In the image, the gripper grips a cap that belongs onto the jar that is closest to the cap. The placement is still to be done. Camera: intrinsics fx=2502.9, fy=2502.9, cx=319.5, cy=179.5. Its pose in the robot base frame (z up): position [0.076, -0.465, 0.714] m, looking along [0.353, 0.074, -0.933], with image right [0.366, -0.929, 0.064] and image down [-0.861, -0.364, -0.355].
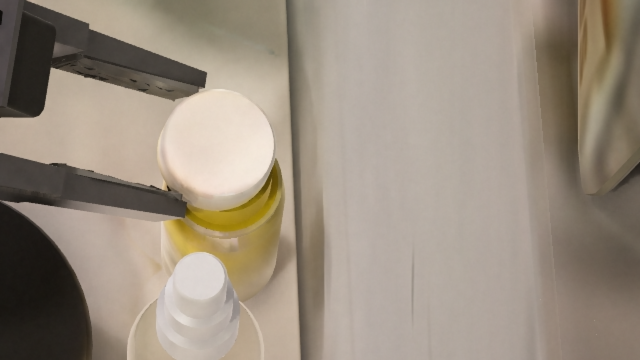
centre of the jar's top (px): [225, 167]
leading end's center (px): [214, 155]
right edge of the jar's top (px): [273, 171]
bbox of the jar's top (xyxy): [178, 124, 272, 211]
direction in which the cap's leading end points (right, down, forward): [-0.16, 0.23, 0.96]
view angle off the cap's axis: 15 deg
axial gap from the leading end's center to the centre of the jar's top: 5.2 mm
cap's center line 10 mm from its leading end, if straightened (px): [215, 142]
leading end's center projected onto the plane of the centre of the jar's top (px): [213, 162]

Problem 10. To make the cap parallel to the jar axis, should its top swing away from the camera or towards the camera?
away

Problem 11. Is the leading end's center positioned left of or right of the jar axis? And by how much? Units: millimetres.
left, 3.4 mm

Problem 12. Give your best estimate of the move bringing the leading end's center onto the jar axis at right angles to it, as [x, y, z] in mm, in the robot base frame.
[-0.1, -3.6, 0.0]

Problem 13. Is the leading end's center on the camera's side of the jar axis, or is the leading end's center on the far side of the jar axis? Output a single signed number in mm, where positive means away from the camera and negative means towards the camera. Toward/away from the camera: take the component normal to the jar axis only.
+1.2

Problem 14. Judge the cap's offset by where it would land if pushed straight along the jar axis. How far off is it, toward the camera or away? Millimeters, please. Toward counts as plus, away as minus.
-1.2 mm

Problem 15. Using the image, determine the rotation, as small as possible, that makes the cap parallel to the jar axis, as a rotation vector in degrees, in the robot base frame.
[-8, 5, 0]

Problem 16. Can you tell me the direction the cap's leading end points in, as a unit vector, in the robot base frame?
[0.08, 0.14, -0.99]

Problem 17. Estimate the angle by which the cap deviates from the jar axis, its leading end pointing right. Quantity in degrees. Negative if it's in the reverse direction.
-6

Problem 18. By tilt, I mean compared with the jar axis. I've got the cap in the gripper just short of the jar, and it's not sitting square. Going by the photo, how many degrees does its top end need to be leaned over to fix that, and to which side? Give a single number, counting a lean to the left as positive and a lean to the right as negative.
6°
